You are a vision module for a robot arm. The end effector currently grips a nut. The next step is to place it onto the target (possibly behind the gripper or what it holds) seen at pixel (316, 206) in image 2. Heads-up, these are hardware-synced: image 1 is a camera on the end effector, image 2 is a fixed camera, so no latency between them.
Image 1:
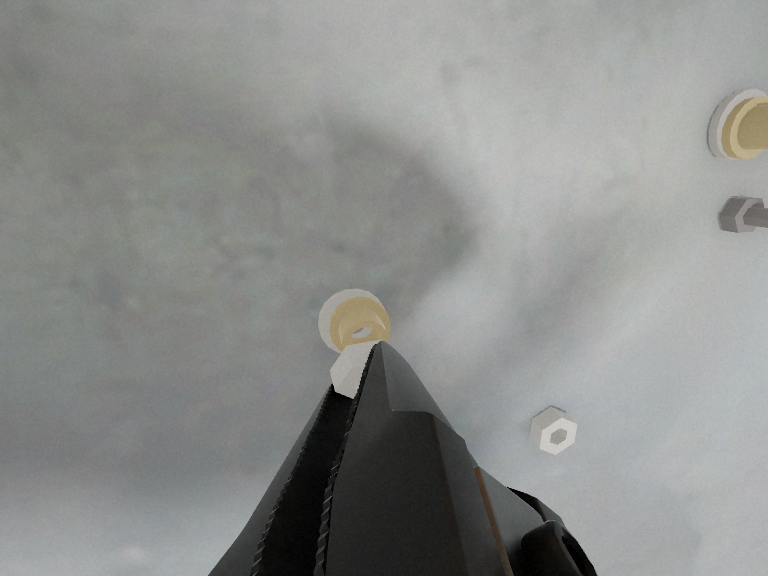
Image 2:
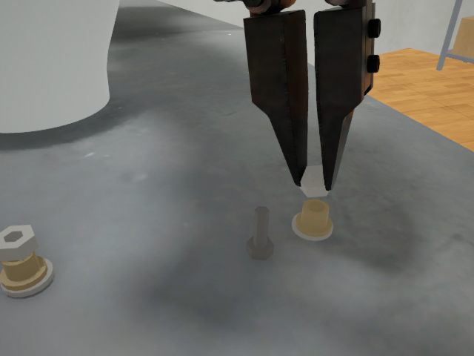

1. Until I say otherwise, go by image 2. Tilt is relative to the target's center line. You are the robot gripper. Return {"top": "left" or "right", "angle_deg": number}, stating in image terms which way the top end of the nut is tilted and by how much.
{"top": "left", "angle_deg": 13}

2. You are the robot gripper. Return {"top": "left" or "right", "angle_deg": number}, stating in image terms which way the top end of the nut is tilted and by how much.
{"top": "left", "angle_deg": 13}

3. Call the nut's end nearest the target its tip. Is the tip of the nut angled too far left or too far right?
Too far right

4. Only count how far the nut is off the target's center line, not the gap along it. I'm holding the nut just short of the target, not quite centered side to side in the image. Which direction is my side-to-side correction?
Rightward.

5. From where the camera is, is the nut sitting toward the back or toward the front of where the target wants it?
back

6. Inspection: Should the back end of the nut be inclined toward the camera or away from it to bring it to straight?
The back end should be inclined 14° away from the camera.

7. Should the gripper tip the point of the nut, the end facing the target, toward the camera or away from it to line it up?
Toward the camera
